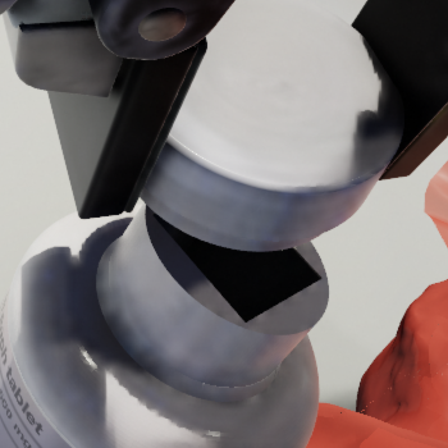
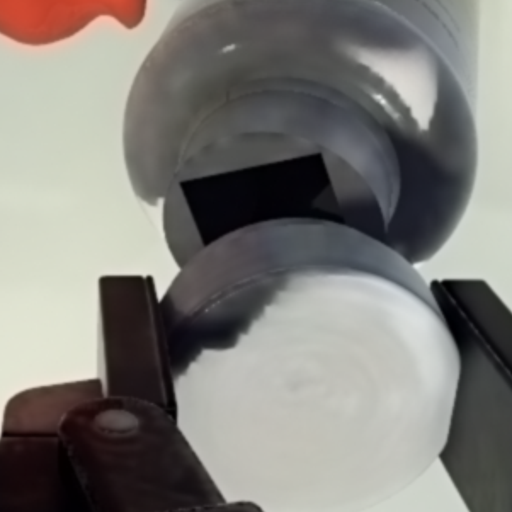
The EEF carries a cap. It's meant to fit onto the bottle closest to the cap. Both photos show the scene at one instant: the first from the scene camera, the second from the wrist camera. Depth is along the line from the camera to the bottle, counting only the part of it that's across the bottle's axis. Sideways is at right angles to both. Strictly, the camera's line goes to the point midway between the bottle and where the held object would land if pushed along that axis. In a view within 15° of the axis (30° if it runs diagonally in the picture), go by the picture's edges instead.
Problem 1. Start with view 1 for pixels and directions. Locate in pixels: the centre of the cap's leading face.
x=234, y=148

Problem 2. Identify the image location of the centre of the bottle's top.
x=239, y=247

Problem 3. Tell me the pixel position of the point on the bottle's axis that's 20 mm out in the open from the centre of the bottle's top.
x=310, y=154

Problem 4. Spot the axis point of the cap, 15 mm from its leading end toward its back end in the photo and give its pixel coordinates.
x=264, y=76

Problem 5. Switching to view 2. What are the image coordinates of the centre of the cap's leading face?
x=287, y=334

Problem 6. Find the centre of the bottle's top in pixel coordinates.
x=271, y=230

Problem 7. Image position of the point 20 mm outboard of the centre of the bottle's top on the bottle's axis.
x=247, y=312

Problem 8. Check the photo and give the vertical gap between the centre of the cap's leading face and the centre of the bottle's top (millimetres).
12.4 mm

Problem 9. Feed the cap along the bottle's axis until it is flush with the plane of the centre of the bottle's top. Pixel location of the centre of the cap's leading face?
x=299, y=282

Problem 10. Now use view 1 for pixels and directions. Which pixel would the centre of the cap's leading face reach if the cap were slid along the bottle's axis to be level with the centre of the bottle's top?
x=194, y=204

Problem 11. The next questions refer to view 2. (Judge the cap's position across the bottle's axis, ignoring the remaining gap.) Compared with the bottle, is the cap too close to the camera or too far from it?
Too far

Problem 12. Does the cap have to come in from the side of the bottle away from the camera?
Yes

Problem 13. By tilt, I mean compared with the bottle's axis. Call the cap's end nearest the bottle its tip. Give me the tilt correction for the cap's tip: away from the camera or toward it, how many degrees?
Toward the camera, 7°

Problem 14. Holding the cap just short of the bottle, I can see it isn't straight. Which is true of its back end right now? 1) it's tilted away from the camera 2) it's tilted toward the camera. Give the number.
2

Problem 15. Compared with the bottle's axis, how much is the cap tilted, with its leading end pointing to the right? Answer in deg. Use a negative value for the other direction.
-16

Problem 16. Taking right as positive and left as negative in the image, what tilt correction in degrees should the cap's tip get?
16°

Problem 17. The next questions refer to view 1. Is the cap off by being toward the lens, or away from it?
Away from the lens, 2.0 mm.

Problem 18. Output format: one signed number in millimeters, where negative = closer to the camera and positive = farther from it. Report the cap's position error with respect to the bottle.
2.0
